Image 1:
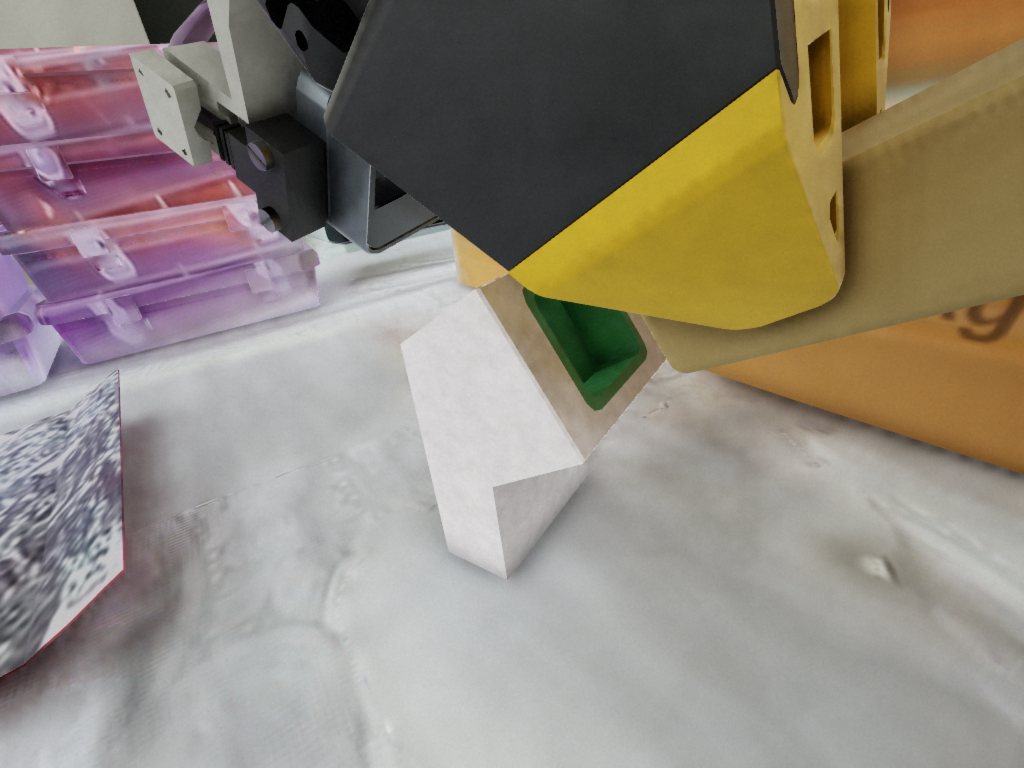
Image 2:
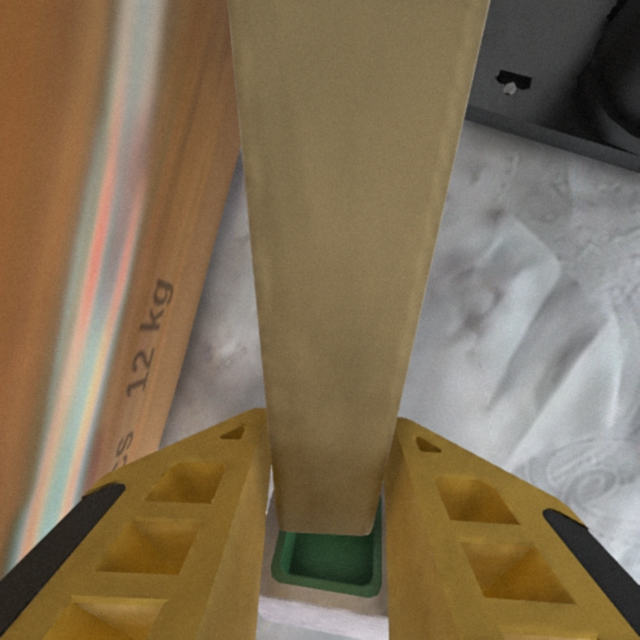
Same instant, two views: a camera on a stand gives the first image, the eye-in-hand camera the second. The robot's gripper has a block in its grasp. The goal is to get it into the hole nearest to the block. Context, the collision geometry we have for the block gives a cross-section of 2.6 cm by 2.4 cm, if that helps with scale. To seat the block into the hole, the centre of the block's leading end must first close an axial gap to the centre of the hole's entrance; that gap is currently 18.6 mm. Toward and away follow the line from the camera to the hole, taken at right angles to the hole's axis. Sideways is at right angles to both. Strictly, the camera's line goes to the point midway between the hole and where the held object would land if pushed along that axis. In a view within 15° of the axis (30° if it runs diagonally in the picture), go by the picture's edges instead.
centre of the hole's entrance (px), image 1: (592,324)
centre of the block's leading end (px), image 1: (668,298)
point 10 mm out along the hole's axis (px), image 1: (627,306)
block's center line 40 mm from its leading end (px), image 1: (915,204)
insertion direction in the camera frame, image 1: [-0.65, 0.31, 0.69]
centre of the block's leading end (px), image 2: (325,493)
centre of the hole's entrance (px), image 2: (329,529)
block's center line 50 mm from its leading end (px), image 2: (332,363)
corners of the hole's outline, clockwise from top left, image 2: (296,485), (374,493), (372,587), (277,572)
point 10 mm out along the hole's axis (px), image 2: (326,515)
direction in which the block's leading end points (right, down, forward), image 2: [-0.02, 0.85, 0.52]
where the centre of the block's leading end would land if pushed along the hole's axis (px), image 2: (330,521)
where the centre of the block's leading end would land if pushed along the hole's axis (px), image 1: (597,333)
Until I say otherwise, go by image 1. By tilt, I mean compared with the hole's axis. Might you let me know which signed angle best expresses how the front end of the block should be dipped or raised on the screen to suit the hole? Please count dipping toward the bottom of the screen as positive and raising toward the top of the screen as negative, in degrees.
+5°
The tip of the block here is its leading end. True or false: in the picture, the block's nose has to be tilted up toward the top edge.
False
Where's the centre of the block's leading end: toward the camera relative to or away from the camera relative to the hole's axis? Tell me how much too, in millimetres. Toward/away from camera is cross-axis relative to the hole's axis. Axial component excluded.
away, 0.3 mm
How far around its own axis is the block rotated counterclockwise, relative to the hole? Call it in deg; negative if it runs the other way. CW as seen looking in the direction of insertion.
7
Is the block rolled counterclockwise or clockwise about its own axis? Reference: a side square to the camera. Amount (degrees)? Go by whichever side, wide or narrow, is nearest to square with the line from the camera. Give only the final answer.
counterclockwise, 18°
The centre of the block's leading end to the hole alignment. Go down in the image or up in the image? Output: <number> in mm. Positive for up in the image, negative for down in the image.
2.3
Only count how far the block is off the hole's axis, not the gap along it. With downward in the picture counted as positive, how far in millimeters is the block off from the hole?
+2.3 mm
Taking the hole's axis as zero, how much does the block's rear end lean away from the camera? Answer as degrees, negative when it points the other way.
-6
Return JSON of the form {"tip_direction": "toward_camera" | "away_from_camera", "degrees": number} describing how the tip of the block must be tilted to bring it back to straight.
{"tip_direction": "toward_camera", "degrees": 6}
